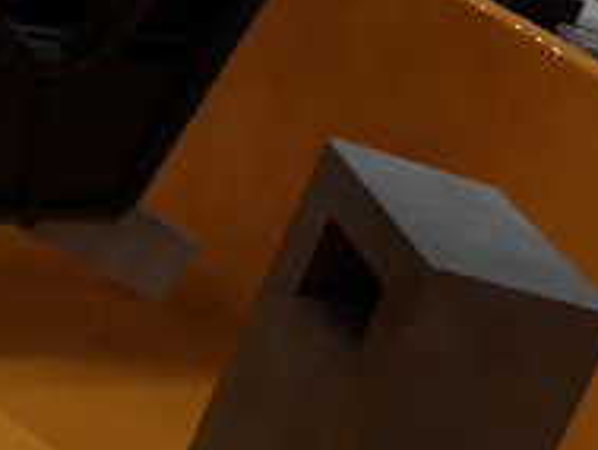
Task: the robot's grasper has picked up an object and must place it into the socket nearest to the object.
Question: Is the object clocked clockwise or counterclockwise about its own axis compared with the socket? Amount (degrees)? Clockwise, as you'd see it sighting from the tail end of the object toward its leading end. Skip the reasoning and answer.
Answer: 15 degrees counterclockwise
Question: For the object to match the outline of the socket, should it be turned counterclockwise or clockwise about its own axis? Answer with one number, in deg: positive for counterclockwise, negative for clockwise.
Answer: -15
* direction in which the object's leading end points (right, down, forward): [0.61, 0.47, 0.64]
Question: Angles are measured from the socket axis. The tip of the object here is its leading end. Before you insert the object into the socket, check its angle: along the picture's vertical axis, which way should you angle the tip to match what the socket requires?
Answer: Up
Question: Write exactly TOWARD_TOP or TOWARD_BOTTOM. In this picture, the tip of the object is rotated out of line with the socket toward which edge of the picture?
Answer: TOWARD_BOTTOM
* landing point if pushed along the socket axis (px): (294, 288)
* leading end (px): (150, 253)
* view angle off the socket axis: 64 degrees
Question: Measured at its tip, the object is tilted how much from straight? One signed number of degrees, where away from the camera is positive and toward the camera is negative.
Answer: +8°
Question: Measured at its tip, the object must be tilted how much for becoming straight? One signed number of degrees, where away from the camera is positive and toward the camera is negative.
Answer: -8°
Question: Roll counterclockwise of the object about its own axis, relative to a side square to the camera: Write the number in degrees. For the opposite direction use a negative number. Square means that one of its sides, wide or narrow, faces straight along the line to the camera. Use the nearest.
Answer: -1
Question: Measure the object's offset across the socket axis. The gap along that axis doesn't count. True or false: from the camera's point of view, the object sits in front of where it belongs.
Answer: False
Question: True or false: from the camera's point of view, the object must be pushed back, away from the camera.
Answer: False
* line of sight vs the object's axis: 64 degrees
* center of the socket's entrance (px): (338, 291)
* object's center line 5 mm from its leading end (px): (102, 227)
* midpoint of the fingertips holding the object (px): (5, 161)
